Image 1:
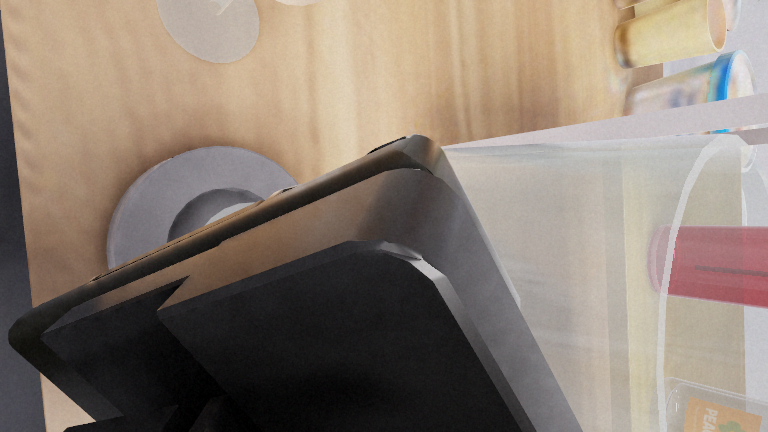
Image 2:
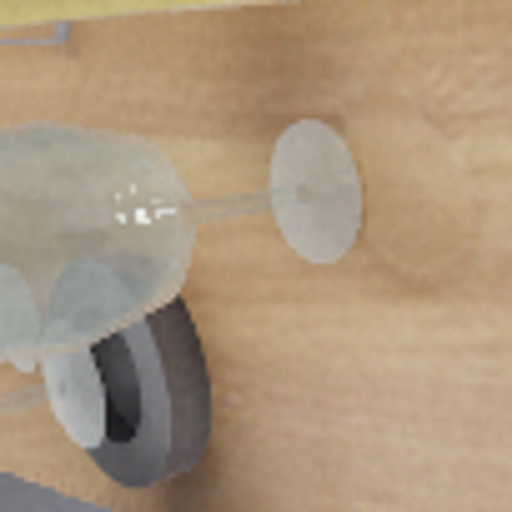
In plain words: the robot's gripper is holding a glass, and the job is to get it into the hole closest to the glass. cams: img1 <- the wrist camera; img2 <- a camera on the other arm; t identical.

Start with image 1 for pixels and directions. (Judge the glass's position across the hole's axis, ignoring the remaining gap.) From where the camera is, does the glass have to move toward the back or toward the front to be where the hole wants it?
front
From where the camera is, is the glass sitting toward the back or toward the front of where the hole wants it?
back
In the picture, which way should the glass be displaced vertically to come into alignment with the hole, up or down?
Up
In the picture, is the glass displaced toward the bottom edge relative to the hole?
Yes
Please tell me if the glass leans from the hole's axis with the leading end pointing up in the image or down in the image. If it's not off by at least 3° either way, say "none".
none
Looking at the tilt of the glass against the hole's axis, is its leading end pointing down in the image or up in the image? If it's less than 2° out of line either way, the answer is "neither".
neither
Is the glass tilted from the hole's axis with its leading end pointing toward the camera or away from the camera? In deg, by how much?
away, 0.5°
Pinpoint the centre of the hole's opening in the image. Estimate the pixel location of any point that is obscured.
x=230, y=246
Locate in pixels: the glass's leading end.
x=252, y=261
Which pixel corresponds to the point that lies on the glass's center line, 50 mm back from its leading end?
x=297, y=268
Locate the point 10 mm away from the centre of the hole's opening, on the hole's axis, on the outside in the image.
x=237, y=248
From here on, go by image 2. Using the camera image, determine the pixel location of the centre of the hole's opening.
x=103, y=375
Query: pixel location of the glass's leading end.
x=72, y=384
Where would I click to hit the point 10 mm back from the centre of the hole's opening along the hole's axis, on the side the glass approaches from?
x=88, y=380
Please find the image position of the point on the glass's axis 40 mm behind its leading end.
x=7, y=403
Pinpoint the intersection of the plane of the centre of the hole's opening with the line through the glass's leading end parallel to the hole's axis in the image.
x=109, y=373
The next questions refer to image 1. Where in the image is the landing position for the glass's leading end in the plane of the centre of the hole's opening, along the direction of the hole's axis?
x=235, y=257
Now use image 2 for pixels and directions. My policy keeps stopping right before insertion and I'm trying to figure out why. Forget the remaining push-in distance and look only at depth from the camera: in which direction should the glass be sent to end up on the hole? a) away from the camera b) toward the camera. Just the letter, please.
a
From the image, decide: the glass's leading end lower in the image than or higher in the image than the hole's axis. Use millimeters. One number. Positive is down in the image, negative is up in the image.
-0.3
